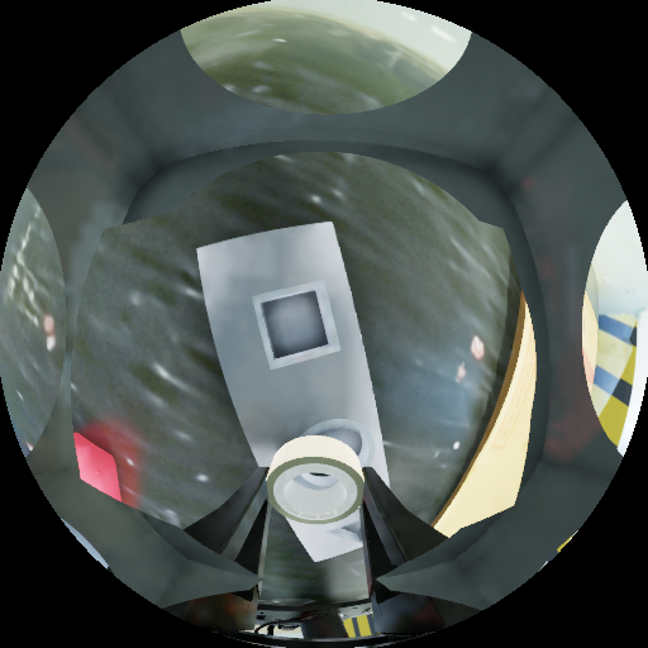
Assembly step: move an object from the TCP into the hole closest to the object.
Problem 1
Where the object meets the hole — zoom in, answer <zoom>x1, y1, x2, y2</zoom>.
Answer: <zoom>230, 350, 440, 560</zoom>
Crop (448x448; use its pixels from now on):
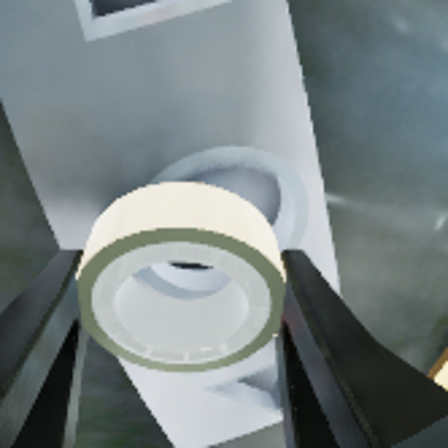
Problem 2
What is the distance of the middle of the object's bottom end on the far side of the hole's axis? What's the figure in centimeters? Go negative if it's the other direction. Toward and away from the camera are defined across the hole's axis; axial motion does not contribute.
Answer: -1.09
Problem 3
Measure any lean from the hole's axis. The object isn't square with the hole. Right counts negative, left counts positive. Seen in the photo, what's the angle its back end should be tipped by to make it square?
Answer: -13°
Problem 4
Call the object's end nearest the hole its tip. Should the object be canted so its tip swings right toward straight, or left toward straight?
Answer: Left
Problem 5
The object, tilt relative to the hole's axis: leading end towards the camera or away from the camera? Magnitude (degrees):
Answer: 5° away
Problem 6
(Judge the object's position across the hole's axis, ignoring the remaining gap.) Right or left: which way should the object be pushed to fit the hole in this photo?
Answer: It should be pushed to the right.
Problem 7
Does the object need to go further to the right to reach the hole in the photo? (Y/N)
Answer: Y
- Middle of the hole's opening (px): (221, 231)
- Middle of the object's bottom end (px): (182, 260)
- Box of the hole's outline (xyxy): [141, 161, 295, 290]
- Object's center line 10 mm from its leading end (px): (181, 287)
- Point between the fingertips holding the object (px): (181, 269)
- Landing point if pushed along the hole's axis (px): (167, 218)
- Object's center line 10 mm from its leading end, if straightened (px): (193, 287)
